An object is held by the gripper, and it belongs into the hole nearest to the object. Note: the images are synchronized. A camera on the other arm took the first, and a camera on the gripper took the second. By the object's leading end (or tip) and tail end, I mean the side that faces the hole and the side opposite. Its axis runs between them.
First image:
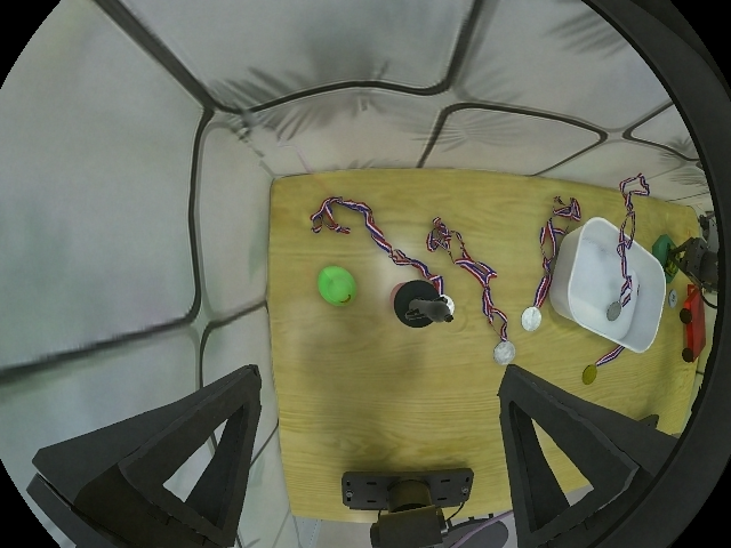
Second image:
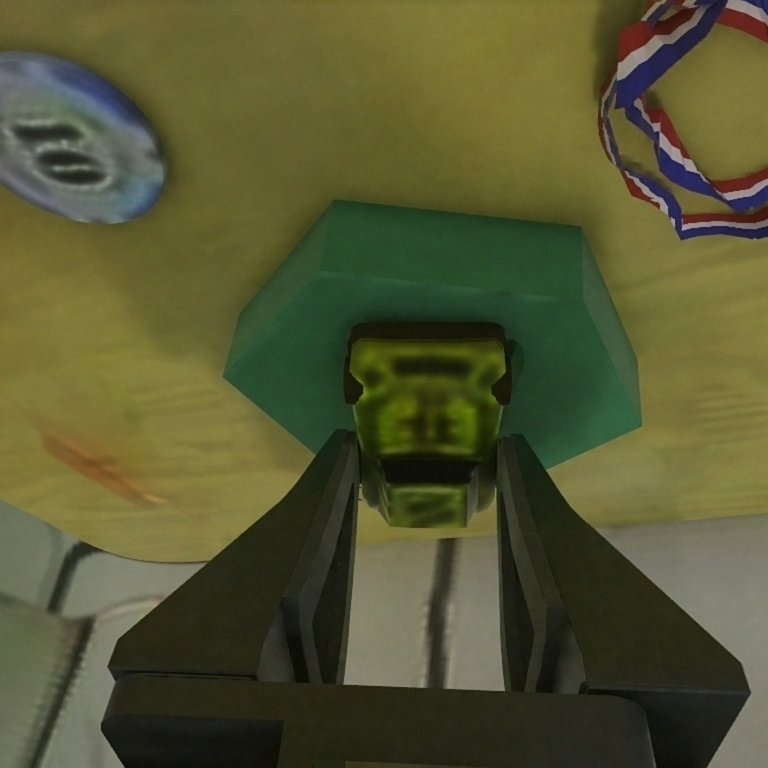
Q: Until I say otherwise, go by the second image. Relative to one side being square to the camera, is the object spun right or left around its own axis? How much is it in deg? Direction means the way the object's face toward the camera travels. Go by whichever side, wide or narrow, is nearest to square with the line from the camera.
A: left, 1°
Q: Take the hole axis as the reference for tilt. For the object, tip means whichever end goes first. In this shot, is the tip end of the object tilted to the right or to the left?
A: It's tilted to the left.
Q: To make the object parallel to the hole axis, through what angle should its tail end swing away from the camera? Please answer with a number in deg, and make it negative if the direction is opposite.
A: 8
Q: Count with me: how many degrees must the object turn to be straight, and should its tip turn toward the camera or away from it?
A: 8 degrees, toward the camera.
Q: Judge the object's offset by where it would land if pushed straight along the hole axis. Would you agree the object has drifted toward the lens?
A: Yes
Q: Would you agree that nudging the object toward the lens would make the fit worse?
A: Yes
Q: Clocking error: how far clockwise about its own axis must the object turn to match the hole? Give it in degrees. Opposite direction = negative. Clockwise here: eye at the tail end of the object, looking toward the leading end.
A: 6
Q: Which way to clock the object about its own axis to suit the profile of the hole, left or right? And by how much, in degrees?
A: right, 6°
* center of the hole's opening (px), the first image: (669, 258)
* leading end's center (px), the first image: (670, 261)
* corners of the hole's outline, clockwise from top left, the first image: (667, 241), (674, 250), (670, 275), (663, 266)
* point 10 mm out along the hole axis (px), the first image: (672, 258)
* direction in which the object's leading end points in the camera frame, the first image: [0.18, -0.05, 0.98]
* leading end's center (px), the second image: (428, 406)
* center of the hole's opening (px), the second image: (430, 403)
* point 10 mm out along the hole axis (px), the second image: (426, 440)
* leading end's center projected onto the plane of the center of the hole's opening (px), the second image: (429, 389)
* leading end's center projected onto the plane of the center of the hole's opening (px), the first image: (668, 261)
